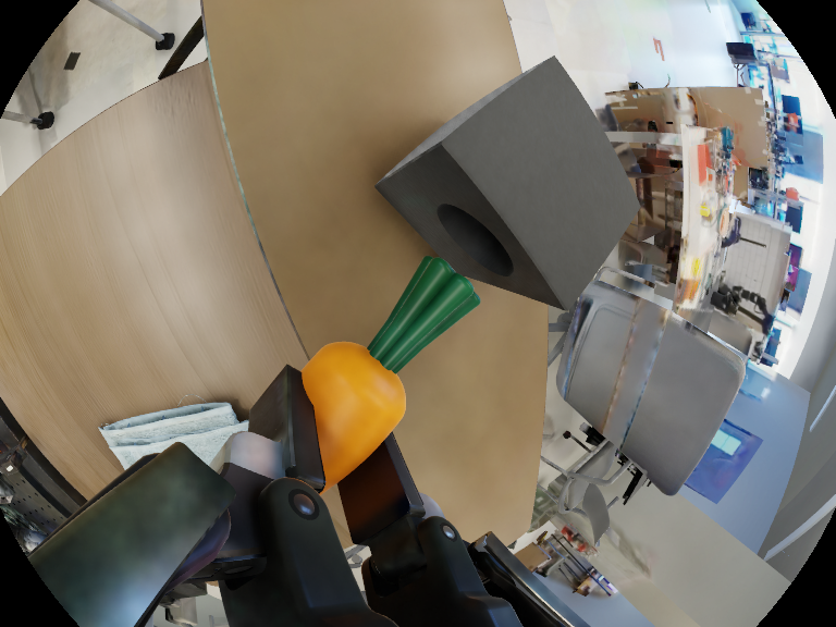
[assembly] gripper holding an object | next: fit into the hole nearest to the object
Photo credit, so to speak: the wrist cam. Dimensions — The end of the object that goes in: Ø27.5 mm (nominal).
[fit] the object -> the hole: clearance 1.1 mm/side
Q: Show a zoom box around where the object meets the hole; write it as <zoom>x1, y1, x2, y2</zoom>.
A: <zoom>220, 110, 620, 510</zoom>
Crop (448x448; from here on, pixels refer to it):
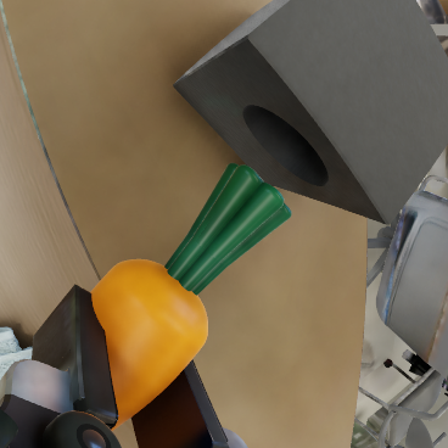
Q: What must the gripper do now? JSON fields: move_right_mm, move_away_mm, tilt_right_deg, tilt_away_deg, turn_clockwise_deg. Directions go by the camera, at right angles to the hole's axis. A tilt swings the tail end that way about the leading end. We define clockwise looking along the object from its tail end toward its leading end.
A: {"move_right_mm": -2.8, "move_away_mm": 3.6, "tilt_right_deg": -2, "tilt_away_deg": 0, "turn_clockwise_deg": 0}
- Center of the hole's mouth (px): (284, 147)
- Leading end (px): (264, 184)
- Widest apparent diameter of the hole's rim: 112 px
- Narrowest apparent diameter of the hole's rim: 36 px
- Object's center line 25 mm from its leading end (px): (197, 261)
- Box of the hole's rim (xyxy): [242, 105, 328, 186]
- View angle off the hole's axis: 72°
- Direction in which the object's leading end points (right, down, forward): [0.66, -0.75, 0.04]
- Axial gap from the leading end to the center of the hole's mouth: 12.1 mm
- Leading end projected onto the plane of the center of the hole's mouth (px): (295, 151)
